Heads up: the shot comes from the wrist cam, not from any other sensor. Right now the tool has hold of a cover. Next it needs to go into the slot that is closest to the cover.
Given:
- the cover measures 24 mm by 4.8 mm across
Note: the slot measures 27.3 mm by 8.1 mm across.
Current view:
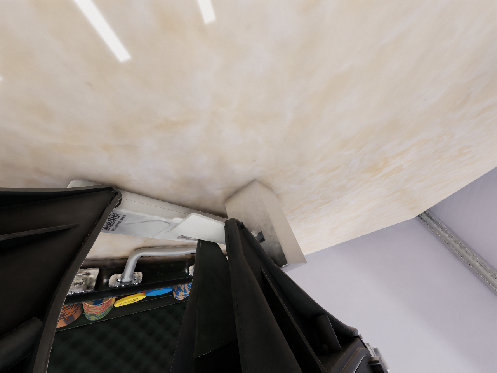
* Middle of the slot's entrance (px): (251, 242)
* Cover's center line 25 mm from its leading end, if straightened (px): (224, 236)
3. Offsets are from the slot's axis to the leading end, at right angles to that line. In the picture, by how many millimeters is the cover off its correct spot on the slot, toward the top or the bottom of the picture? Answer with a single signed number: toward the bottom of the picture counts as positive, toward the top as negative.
-2.0 mm
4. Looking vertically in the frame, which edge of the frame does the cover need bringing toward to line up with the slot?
The bottom edge
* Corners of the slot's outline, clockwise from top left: (238, 244), (261, 230), (265, 240), (241, 253)
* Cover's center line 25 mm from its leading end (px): (225, 233)
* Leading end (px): (246, 239)
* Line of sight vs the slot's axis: 39°
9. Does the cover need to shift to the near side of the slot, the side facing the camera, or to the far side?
near
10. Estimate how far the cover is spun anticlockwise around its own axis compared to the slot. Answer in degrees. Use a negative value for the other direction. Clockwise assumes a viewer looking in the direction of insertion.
-2
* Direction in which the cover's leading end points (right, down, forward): [0.63, 0.41, 0.66]
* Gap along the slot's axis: 0.40 cm
